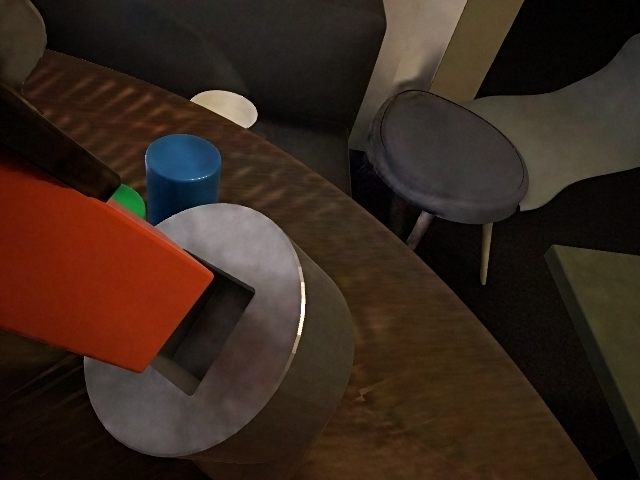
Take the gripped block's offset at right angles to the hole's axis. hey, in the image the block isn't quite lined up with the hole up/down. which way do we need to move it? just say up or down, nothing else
down
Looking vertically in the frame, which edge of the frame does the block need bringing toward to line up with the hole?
The bottom edge
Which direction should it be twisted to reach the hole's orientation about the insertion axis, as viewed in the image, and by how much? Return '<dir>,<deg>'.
counterclockwise,6
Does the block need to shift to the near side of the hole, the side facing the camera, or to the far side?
near
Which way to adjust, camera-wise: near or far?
Near.
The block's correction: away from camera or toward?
Toward the camera.
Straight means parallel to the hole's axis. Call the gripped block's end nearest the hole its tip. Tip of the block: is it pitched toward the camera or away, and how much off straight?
Toward, 5°
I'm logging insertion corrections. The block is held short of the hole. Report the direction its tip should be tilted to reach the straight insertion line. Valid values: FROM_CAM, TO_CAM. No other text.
FROM_CAM
